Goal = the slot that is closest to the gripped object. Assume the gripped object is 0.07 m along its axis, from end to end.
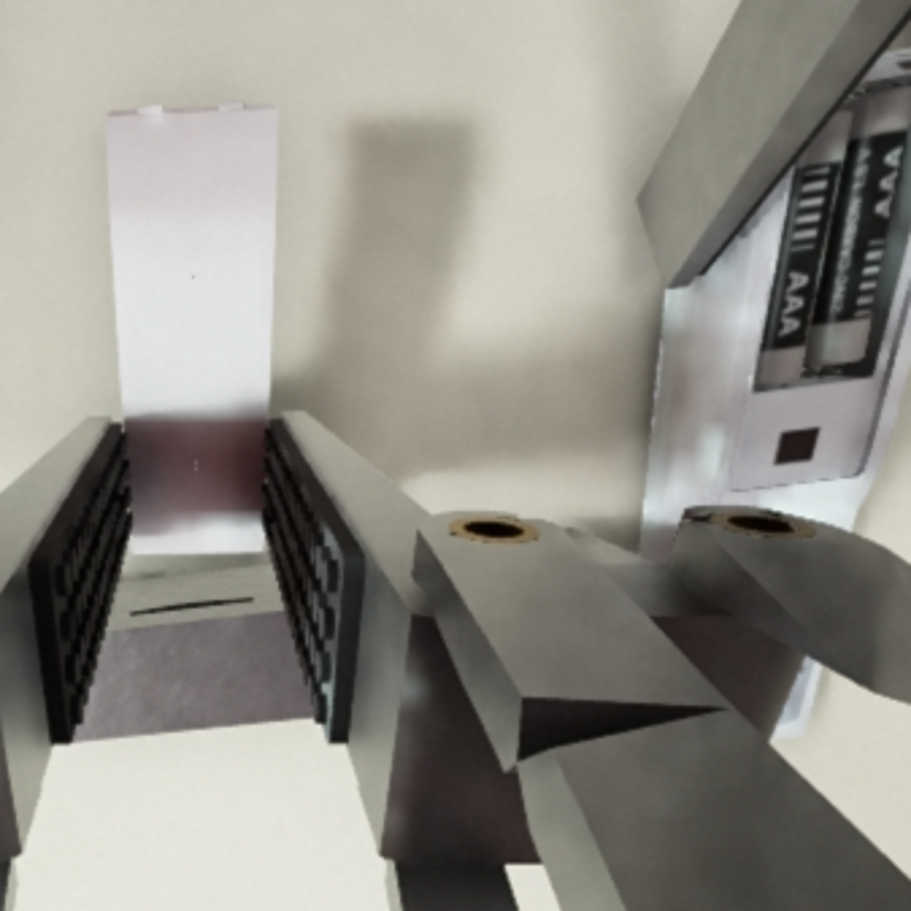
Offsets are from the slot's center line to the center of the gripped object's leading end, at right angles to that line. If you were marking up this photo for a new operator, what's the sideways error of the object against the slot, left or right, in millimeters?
Right, 2.8 mm

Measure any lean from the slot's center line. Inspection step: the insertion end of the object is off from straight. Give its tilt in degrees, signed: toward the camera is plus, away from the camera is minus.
-8°

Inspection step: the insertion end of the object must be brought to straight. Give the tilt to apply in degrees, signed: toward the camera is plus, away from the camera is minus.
8°

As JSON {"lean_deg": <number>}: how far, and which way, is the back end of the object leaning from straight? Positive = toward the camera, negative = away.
{"lean_deg": 8}

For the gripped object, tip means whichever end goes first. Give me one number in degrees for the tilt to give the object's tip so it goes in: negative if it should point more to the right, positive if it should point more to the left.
-6°

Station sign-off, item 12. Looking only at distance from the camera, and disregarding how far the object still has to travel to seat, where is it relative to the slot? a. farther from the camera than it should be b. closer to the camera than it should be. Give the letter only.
b

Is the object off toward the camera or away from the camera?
toward the camera
